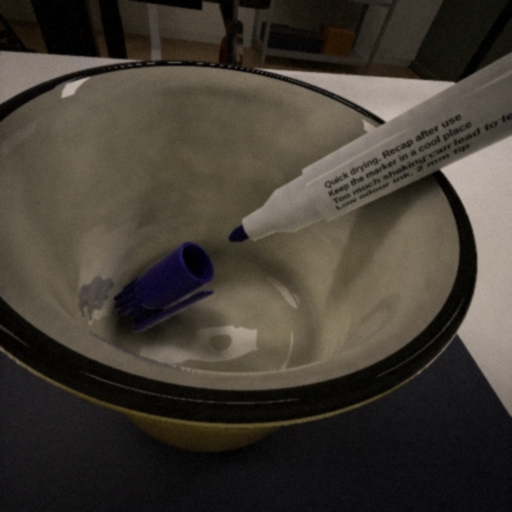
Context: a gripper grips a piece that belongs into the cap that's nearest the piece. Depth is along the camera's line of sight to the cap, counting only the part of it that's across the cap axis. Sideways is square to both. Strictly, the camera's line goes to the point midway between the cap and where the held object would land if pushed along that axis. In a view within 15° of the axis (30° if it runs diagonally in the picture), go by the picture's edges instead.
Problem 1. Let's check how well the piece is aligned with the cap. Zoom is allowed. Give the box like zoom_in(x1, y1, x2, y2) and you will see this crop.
zoom_in(140, 180, 310, 350)
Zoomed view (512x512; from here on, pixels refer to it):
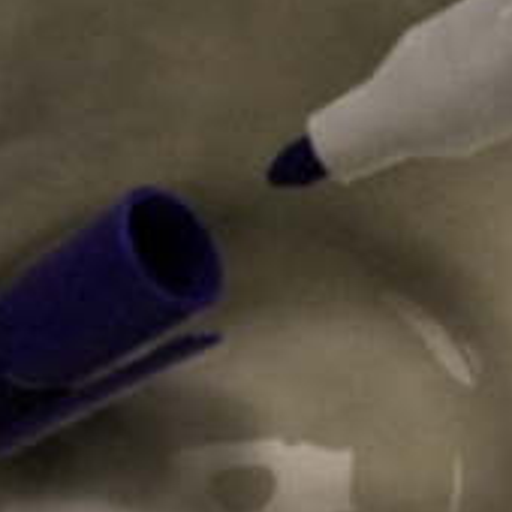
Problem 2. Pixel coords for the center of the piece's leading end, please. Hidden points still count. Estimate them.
[268, 179]
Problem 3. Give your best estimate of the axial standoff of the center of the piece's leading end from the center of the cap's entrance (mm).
16.9 mm
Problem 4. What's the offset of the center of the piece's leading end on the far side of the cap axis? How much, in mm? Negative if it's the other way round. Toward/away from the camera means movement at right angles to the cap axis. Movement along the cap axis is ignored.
-4.0
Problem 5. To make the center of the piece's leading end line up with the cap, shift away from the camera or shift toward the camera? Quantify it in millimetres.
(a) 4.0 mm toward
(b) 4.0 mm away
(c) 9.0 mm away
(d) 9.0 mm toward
b
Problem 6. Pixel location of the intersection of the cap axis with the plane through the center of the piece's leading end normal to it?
[286, 173]
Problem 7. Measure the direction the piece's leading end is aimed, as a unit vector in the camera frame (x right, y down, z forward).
[-0.83, 0.38, 0.41]
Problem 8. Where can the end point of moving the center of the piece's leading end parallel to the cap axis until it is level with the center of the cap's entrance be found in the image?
[153, 255]
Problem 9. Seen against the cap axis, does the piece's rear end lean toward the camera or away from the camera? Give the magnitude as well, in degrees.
away, 1°
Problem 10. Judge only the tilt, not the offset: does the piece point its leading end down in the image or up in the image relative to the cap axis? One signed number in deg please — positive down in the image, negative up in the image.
-5
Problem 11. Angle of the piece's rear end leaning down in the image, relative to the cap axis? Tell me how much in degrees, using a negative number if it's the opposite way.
5
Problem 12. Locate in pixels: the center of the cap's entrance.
[174, 246]
